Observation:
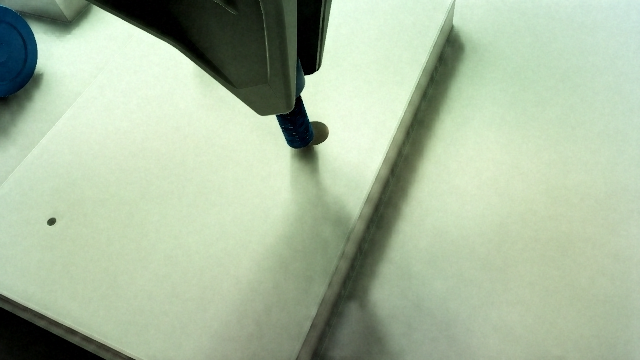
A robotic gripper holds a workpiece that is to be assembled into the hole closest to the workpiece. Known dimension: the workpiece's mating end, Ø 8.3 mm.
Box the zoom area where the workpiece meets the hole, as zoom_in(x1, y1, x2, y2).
zoom_in(250, 100, 350, 200)
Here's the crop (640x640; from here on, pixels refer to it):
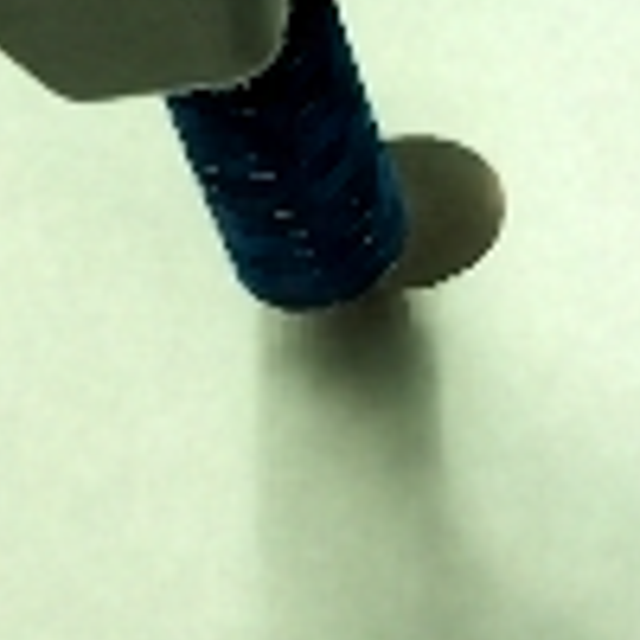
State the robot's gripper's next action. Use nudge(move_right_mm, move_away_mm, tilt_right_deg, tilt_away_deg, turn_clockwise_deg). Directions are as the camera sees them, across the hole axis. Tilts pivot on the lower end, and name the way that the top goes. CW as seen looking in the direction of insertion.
nudge(4.1, 3.5, 4, -3, 0)
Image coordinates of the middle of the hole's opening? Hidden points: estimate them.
(407, 210)
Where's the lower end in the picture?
(322, 244)
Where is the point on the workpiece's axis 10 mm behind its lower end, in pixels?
(268, 92)
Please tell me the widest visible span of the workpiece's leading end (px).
184
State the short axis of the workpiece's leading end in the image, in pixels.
134
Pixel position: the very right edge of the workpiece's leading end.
(412, 220)
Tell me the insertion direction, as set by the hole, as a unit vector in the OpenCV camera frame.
[0.12, 0.55, 0.83]
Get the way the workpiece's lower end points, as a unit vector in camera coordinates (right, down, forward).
[0.20, 0.58, 0.79]
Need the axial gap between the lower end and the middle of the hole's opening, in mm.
3
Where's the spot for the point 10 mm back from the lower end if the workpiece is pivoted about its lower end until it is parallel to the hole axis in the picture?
(287, 97)
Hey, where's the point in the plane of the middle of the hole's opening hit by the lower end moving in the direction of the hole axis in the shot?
(332, 287)
